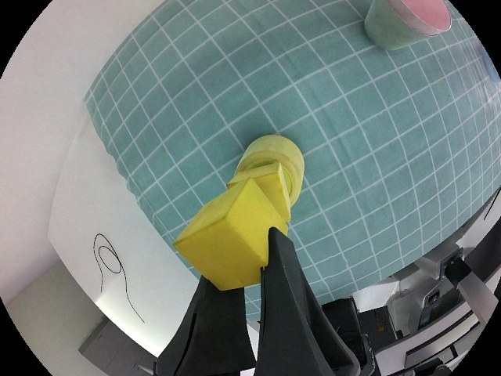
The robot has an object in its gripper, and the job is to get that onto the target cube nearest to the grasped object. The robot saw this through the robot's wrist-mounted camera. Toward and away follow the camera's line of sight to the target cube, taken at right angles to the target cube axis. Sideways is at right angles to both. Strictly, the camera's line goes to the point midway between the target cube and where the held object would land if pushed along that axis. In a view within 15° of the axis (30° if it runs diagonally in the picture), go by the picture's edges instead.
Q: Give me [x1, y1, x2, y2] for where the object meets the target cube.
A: [170, 120, 330, 280]
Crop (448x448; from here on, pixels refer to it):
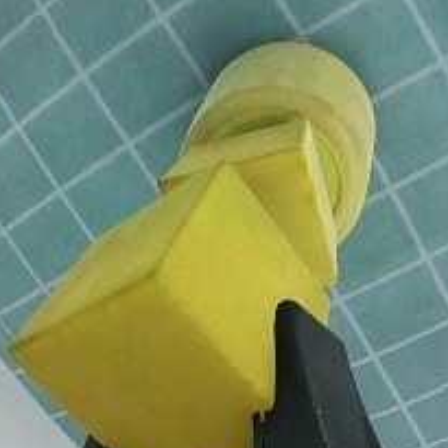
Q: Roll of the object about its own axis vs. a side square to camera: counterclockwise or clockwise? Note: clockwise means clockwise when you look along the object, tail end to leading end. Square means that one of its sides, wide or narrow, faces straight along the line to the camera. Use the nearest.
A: clockwise
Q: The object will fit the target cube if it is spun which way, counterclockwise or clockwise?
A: clockwise
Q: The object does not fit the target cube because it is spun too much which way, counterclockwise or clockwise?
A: counterclockwise
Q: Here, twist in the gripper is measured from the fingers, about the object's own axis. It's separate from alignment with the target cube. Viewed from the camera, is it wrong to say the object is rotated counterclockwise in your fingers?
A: No
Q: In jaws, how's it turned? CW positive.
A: -2°
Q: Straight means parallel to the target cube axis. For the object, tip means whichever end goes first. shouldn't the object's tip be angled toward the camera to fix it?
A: no
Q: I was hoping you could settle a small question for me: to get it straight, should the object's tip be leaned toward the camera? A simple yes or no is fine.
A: No
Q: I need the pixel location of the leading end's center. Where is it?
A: [209, 269]
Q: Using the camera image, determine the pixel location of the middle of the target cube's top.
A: [247, 235]
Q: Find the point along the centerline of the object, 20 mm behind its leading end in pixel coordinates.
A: [176, 337]
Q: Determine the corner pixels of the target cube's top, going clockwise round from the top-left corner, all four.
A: [154, 182], [303, 144], [338, 285], [199, 311]
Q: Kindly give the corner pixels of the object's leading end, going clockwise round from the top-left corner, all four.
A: [95, 238], [226, 155], [332, 299], [196, 354]
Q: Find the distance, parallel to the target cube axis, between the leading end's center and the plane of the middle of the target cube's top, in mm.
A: 20.6 mm
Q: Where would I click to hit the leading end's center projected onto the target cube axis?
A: [232, 276]
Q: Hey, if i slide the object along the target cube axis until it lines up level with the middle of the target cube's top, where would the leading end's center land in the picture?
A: [227, 228]
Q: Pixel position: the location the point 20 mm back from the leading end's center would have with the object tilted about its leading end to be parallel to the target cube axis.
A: [183, 324]
